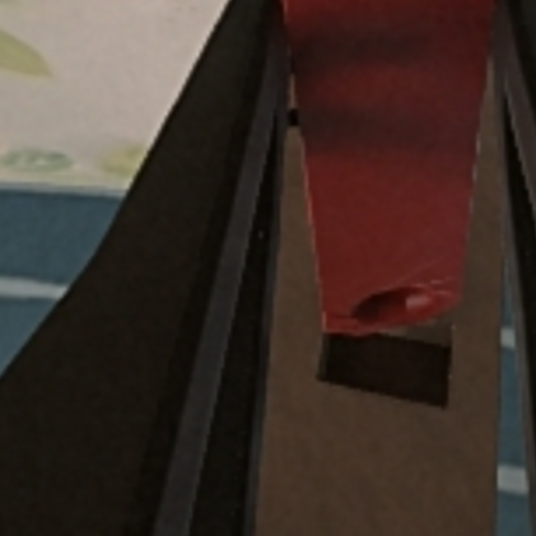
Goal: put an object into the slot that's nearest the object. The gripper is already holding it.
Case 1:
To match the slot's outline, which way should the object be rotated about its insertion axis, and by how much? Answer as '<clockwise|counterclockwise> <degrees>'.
clockwise 17.8
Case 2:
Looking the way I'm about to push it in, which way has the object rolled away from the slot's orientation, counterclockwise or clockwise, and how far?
Counterclockwise, 17.8°.
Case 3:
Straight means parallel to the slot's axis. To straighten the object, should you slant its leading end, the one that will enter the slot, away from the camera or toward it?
toward
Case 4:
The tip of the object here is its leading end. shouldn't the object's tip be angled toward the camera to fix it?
yes
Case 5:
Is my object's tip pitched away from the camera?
Yes.
